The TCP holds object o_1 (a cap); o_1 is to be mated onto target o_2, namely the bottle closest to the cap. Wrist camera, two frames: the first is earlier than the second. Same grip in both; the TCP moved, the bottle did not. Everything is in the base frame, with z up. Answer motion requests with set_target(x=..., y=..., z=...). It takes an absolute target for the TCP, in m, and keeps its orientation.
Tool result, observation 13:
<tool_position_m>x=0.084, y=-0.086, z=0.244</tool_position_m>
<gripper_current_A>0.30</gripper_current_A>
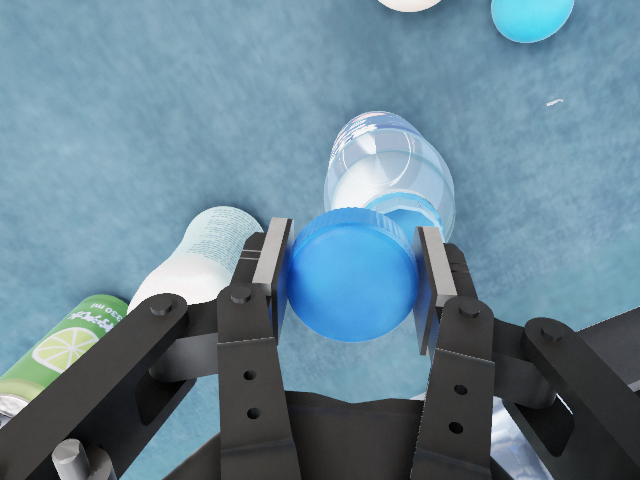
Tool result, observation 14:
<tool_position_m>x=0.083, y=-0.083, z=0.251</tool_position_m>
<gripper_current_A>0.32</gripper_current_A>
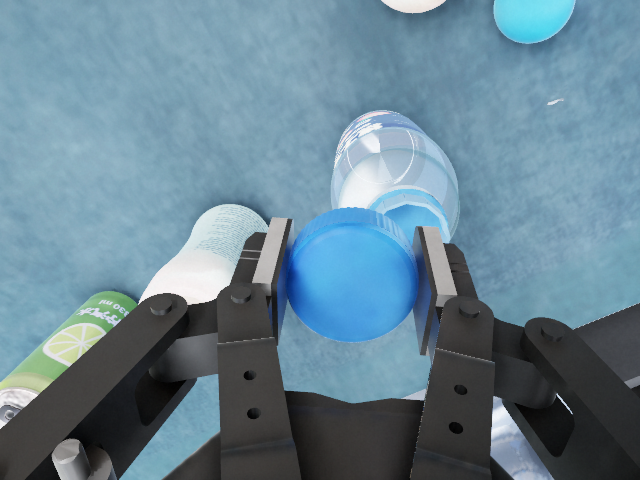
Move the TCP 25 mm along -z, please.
set_target(x=0.083, y=-0.083, z=0.226)

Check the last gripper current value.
0.32 A

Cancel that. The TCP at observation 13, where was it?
x=0.084, y=-0.086, z=0.244
